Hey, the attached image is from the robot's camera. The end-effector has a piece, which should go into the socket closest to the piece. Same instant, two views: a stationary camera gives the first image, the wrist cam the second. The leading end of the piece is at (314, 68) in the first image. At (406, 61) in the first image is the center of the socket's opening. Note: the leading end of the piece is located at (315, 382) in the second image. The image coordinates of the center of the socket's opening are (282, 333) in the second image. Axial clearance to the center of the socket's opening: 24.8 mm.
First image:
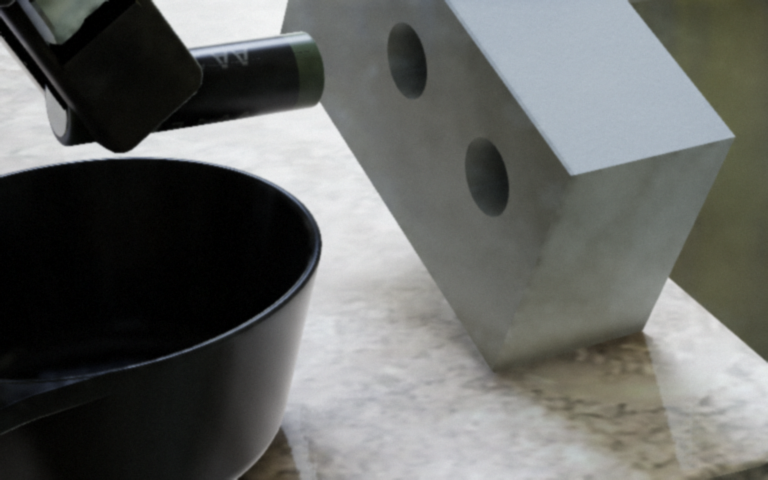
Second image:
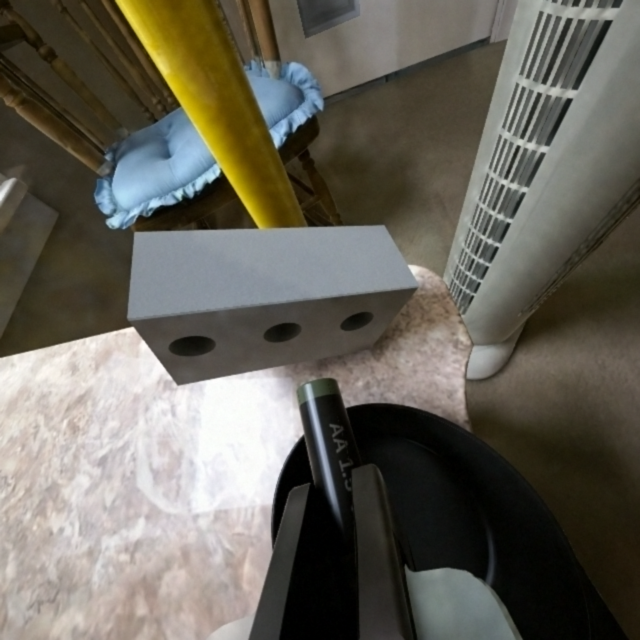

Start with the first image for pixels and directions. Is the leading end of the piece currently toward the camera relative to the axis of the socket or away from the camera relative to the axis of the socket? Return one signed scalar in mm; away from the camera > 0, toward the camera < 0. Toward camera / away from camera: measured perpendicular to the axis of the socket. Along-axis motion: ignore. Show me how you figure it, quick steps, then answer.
The first image: leading end at (314, 68), socket at (406, 61)
The second image: leading end at (315, 382), socket at (282, 333)
Let g be the gap along the axis, d the offset away from the first image's camera, and s the offset downward in the first image
s ≈ -2.0 mm
In the first image it looks 17.2 mm out along the axis: 0.88 g + 0.48 d = 17.2
In the second image it looks 6.5 mm across the axis (right is positive): -0.8 d + 0.6 s = 6.5
Solving: g = 24.8 mm, d = -9.6 mm
=> -9.6
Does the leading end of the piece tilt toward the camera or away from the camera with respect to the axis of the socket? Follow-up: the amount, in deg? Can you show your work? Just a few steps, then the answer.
If it were straight, the piece would be seen about 64° from end-on
It's seen about 64° from end-on
Its tail end leans 64 - 64 = 0°
=> 0°
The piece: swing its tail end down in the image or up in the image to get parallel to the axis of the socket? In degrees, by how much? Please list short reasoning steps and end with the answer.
Leading end at (314, 68)
50 mm back along its center line: (58, 106)
If it were straight, that would be at (60, 117)
The difference has a component of 11.4 px up in the image
At about 5.76 px/mm, that's 11.4 / 5.76 = 2.0 mm
Its tail end leans asin(2.0 / 50) = 2° that way, so its leading end points down in the image
=> Down, 2°
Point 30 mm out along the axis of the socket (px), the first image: (269, 88)
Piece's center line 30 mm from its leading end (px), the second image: (341, 486)
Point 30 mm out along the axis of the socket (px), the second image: (301, 408)
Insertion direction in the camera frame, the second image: [-0.28, -0.84, 0.48]
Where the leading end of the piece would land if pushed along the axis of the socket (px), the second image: (297, 320)
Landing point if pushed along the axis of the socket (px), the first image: (428, 46)
